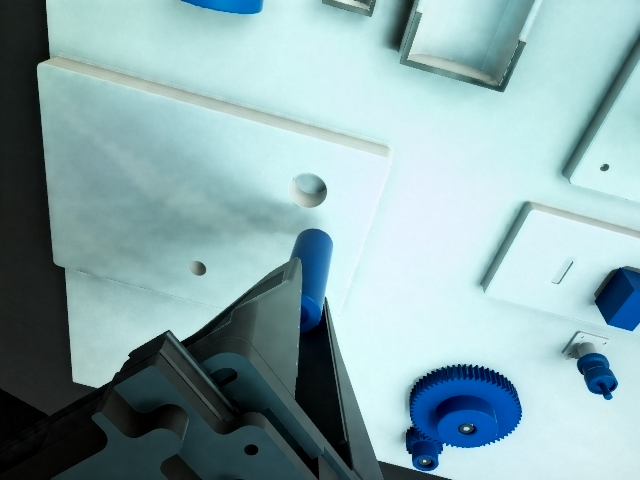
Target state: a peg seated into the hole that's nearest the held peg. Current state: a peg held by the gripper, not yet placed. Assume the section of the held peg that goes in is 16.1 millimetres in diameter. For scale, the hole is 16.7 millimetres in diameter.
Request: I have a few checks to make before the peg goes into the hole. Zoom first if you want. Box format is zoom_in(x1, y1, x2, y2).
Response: zoom_in(200, 110, 410, 320)
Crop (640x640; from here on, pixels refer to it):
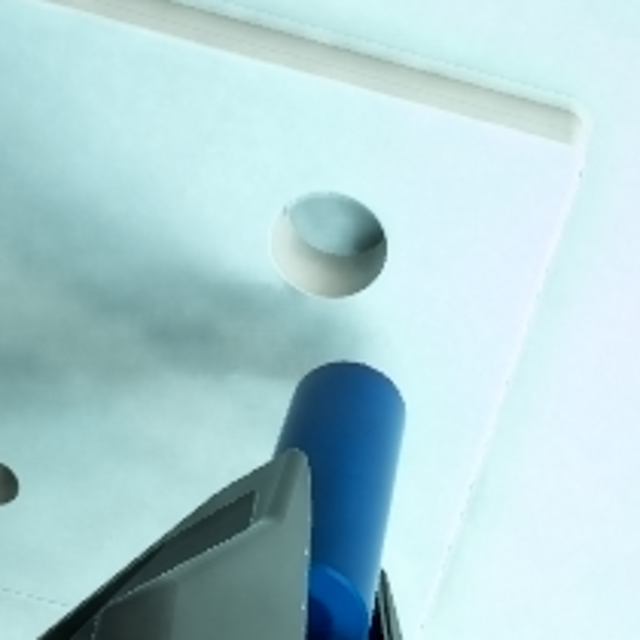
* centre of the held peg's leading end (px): (348, 412)
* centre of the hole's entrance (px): (327, 246)
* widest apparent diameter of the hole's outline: 118 px
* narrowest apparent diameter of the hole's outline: 104 px
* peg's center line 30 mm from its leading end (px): (318, 527)
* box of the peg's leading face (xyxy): [291, 359, 407, 463]
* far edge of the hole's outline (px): (315, 296)
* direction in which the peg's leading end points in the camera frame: [0.11, -0.45, 0.89]
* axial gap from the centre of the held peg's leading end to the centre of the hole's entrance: 18.9 mm
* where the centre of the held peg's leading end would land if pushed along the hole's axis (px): (365, 342)
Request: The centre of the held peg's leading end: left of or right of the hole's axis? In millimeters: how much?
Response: right, 9.0 mm
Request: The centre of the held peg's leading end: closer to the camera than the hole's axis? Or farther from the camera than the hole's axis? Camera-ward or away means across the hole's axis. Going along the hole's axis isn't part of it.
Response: farther
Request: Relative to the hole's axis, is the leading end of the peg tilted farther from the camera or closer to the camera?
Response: farther
